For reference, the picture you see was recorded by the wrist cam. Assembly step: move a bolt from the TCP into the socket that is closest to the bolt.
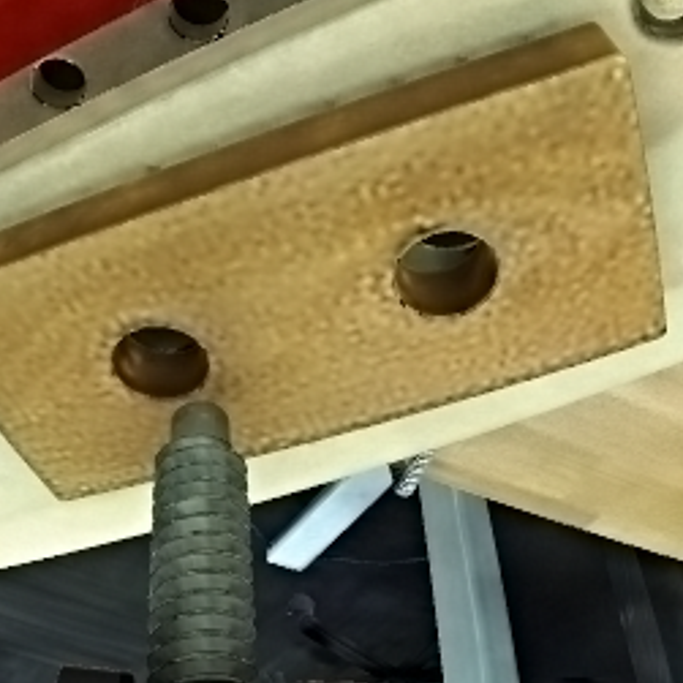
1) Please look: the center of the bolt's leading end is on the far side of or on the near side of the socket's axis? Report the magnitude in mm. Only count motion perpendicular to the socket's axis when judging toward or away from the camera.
far side, 4 mm
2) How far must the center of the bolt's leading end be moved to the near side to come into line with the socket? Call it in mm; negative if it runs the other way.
+4
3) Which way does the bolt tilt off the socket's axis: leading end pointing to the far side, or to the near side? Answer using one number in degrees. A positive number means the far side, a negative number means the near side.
+1
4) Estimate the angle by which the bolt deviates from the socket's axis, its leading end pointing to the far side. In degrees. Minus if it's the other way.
+1
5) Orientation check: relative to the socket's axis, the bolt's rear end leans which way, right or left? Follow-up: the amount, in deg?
right, 3°
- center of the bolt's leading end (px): [200, 420]
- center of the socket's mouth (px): [160, 365]
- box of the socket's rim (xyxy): [111, 328, 208, 399]
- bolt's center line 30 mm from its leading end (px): [201, 633]
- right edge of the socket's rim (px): [209, 370]
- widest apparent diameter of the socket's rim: 98 px
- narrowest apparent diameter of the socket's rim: 70 px
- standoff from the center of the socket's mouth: 5 mm
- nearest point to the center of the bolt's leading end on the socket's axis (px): [156, 391]
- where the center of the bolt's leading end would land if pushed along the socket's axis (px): [201, 393]
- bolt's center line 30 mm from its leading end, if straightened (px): [184, 633]
